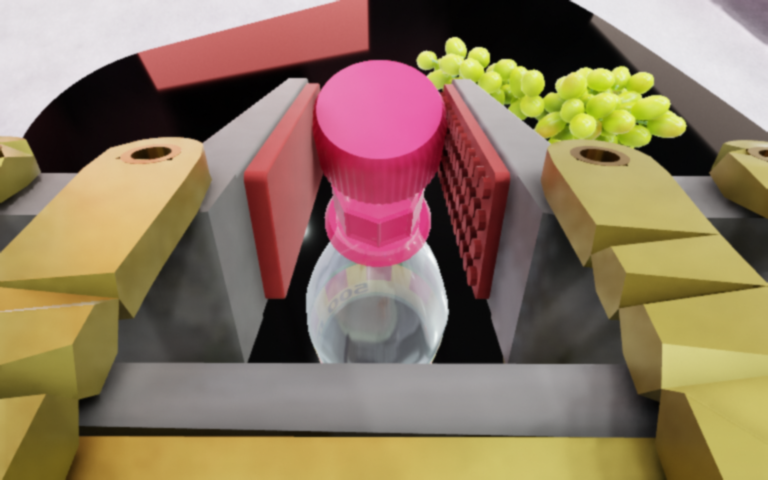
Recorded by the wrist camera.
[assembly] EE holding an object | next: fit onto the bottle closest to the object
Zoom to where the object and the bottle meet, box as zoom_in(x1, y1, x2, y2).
zoom_in(280, 100, 490, 310)
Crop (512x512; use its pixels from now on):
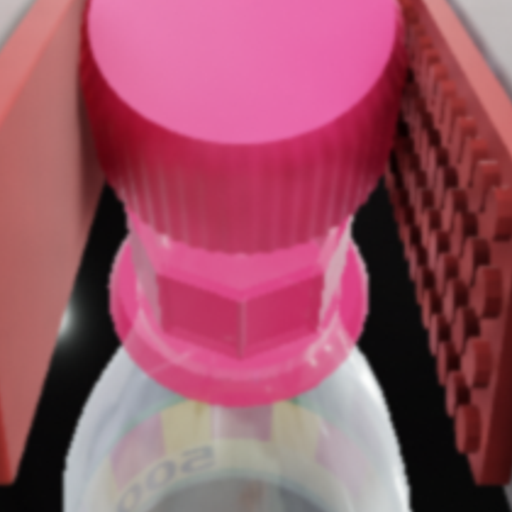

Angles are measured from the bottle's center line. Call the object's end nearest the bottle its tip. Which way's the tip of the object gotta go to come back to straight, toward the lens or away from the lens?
Toward

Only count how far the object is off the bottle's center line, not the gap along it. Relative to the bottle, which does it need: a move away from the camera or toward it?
toward

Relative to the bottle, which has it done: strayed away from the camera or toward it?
away

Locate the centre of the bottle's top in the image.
(240,205)

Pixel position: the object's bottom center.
(243,124)

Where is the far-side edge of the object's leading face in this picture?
(244,8)

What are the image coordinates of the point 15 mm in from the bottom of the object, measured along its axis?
(242,23)

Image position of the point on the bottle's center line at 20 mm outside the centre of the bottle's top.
(241,71)

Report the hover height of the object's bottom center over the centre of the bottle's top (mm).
10.2 mm

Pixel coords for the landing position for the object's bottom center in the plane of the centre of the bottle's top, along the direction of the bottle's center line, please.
(242,188)

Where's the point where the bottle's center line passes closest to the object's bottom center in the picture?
(241,142)
